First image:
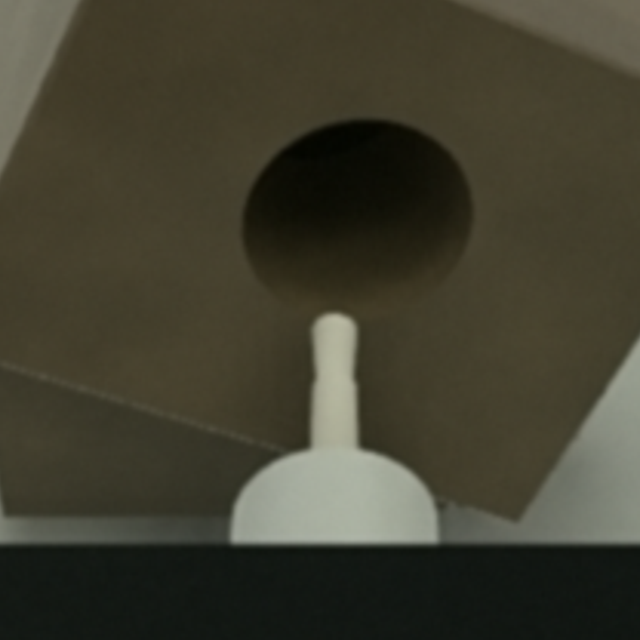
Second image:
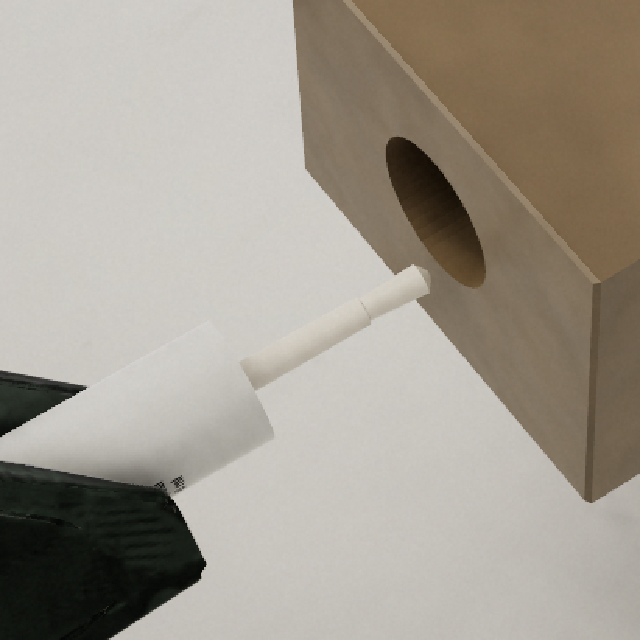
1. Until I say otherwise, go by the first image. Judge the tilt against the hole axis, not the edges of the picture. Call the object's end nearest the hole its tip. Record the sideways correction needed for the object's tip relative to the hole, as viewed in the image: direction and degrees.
Left, 8°

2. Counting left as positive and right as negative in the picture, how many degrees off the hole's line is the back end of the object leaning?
8°

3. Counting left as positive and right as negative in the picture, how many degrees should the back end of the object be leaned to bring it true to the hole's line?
-8°

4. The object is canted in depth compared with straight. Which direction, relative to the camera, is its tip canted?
Toward the camera

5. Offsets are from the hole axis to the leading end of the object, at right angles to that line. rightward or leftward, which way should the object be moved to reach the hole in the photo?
rightward

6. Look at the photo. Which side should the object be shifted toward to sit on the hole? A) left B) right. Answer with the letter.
B

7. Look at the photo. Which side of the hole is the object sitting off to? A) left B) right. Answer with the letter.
A

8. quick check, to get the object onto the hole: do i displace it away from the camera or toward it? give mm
toward the camera, 7.7 mm

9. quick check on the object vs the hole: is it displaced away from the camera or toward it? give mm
away from the camera, 7.7 mm
